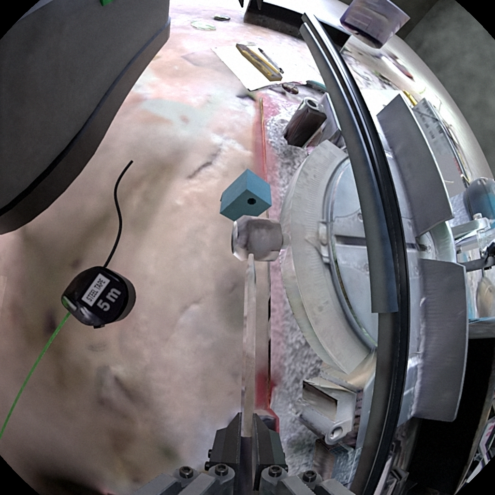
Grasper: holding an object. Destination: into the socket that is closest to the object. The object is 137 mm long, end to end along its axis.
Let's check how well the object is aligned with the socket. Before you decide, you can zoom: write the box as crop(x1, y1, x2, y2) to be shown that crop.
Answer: crop(180, 160, 330, 310)
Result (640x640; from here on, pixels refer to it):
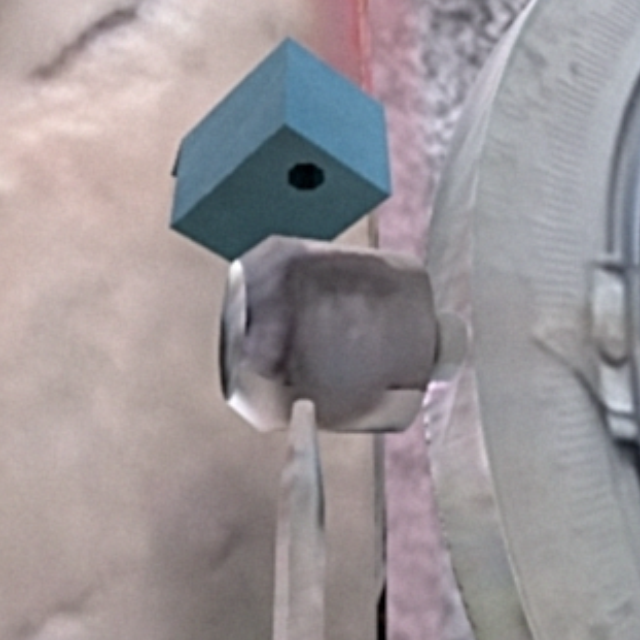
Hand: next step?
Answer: Tilt the object's tail end 3° towards the camera, pivoting on its leading end. Move the object 6.5 mm away from the camera. Then guide it straight in.
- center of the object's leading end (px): (303, 405)
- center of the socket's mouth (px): (305, 177)
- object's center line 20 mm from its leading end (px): (302, 499)
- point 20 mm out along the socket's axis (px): (305, 235)
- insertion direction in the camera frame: [0.02, -0.81, 0.59]
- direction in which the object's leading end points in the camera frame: [0.02, -0.84, 0.54]
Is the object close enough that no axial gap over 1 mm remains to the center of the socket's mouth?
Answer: no
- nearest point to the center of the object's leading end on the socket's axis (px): (303, 423)
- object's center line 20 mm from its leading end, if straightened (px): (302, 496)
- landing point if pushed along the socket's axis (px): (305, 157)
